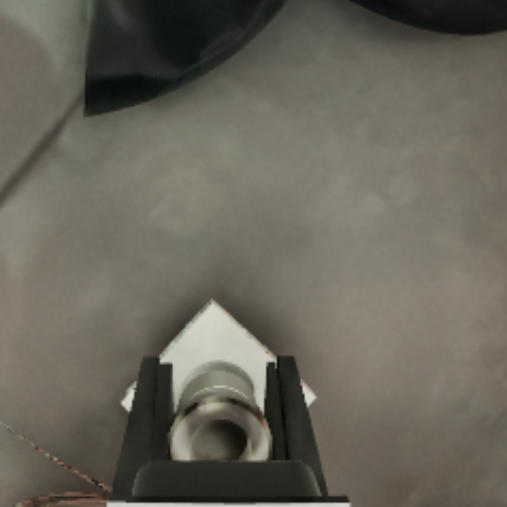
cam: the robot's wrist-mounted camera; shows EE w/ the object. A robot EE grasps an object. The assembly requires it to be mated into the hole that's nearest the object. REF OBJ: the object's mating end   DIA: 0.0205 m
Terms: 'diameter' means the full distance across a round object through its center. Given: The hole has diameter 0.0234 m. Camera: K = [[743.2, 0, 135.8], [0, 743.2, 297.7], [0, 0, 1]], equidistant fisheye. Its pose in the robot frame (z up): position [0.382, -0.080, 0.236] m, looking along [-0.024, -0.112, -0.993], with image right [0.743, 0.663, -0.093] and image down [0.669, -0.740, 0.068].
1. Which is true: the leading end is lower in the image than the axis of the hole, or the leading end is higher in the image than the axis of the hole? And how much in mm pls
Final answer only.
Higher, 3.4 mm

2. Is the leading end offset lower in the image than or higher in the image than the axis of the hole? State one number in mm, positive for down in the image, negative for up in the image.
-3.4

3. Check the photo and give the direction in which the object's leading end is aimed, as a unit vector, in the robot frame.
[0.02, -0.03, -1.00]

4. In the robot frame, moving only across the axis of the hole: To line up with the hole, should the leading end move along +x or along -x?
+x

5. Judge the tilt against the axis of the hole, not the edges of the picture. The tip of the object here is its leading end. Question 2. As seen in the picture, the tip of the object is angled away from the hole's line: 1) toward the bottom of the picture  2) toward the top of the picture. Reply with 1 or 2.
1

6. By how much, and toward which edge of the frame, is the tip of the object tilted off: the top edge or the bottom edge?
2° toward the bottom edge

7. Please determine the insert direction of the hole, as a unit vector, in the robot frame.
[0.00, 0.00, -1.00]
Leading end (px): [217, 409]
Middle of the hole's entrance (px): [217, 398]
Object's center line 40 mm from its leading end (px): [220, 444]
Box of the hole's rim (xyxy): [178, 360, 256, 436]
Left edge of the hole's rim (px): [178, 398]
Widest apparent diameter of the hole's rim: 78 px
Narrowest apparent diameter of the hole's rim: 75 px
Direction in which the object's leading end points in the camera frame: [0.09, -0.03, 1.00]
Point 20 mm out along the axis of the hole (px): [218, 413]

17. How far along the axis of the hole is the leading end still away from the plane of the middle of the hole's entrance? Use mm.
Hard to tell from nearly end-on: roughly 15 to 39 mm. A side view would help.
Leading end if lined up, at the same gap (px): [219, 422]
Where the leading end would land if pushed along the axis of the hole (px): [215, 387]
